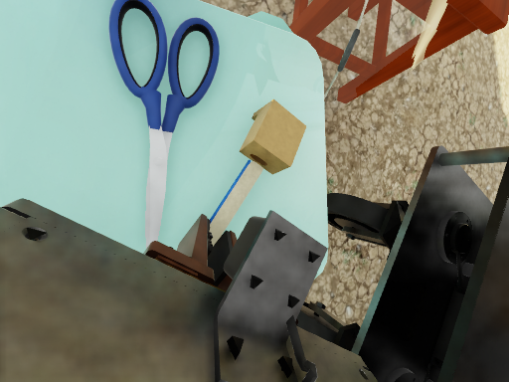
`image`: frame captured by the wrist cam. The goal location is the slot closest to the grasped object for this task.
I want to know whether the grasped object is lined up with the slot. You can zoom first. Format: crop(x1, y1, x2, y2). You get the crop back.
crop(210, 120, 310, 220)
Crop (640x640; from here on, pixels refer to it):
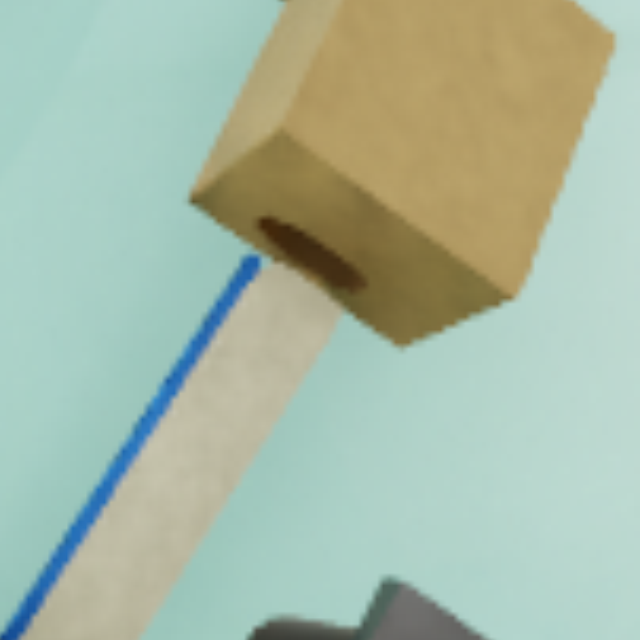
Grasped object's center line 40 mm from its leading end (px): [104, 583]
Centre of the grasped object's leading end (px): [300, 278]
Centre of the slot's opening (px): [312, 255]
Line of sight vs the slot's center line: 60 degrees
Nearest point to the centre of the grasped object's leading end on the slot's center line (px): [307, 265]
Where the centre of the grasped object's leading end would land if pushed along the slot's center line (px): [304, 268]
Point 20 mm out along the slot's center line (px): [242, 408]
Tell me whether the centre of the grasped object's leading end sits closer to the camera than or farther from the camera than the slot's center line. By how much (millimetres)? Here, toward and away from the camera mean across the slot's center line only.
Farther, 3.4 mm
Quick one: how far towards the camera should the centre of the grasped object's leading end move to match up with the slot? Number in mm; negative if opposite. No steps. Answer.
+3.4
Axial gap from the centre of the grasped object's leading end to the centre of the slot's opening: 1.3 mm
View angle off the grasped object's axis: 77 degrees
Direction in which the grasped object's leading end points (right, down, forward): [0.53, -0.84, 0.12]
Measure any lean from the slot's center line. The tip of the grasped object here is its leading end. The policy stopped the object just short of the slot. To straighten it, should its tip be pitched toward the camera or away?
Its tip should be pitched away from the camera.
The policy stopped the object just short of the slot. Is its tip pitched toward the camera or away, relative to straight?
Its tip is pitched toward the camera.
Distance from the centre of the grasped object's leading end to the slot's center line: 3.4 mm
